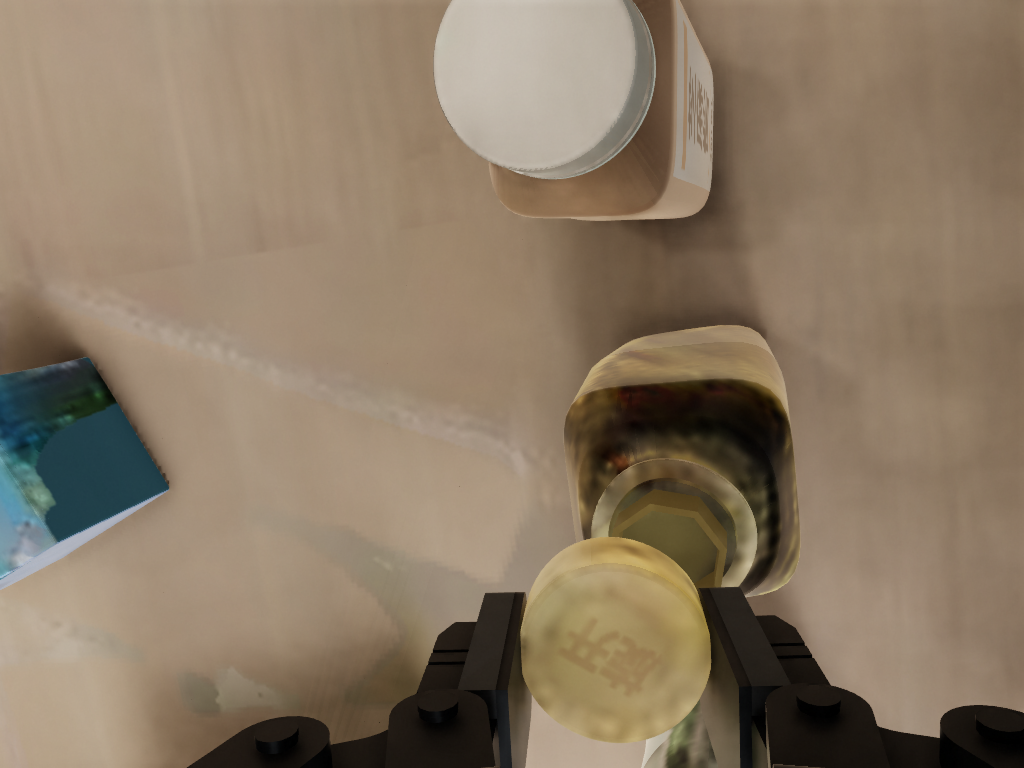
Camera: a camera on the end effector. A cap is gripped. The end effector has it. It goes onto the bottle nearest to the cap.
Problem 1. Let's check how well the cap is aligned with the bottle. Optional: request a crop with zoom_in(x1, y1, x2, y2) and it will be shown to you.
zoom_in(520, 380, 880, 740)
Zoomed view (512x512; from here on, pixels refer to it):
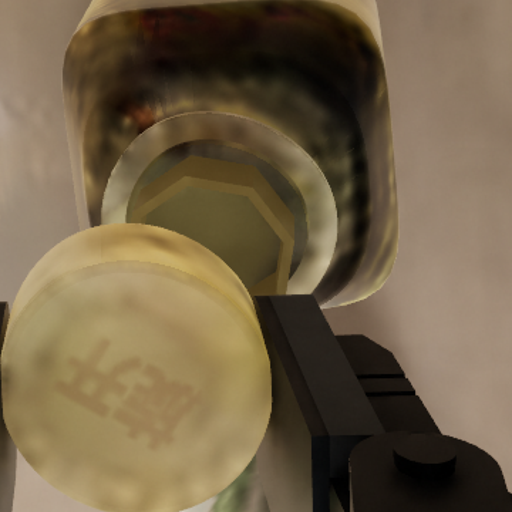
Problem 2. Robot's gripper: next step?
Swing the cap's tail end 9 degrees left and 8 degrees away from the camera, pivoting on its leading end. Move the cap 7 mm right. Then push it straight on.
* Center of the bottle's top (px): (207, 257)
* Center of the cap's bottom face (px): (132, 342)
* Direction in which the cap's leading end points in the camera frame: [0.06, -0.07, 1.00]
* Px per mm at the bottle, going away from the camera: 6.5
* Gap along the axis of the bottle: 35 mm
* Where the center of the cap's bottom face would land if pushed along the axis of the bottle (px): (162, 239)
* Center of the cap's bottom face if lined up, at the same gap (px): (187, 364)
